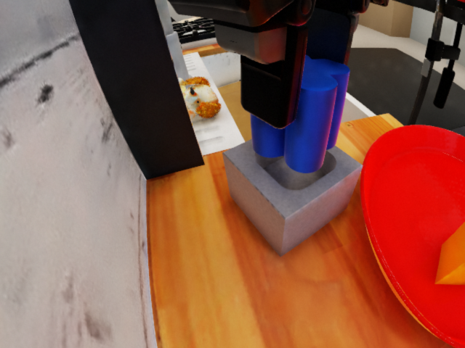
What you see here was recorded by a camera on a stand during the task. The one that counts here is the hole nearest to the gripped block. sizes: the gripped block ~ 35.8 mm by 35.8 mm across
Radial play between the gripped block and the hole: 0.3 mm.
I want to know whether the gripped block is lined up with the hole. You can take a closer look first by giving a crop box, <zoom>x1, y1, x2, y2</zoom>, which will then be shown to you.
<zoom>200, 40, 380, 220</zoom>
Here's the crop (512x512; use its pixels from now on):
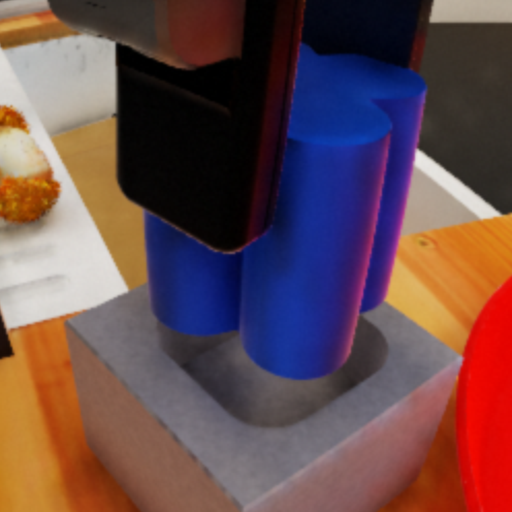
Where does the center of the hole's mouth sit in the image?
(272, 337)
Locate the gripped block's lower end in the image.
(272, 290)
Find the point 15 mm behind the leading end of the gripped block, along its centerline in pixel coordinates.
(278, 217)
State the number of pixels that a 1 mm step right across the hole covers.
5.4
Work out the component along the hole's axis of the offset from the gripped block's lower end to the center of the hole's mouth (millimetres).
11.1
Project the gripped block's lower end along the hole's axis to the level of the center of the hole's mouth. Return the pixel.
(268, 338)
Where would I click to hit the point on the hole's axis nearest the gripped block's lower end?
(276, 289)
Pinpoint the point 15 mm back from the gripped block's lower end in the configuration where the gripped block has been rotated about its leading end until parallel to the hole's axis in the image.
(277, 216)
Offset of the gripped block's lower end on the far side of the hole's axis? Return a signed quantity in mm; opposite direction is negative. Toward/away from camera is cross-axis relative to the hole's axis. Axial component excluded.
-0.5
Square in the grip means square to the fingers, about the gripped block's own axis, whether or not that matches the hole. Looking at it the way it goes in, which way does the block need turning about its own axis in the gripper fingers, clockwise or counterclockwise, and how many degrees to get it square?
8° clockwise
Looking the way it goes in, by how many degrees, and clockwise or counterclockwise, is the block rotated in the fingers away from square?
It's rotated 8° counterclockwise away from square.
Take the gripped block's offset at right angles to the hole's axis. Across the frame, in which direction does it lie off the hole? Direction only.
left
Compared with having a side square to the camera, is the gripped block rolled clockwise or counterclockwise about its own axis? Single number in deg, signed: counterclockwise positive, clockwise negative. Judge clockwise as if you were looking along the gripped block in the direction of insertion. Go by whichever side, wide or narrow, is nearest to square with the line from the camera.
-24
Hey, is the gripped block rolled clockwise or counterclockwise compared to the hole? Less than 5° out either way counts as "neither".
Counterclockwise
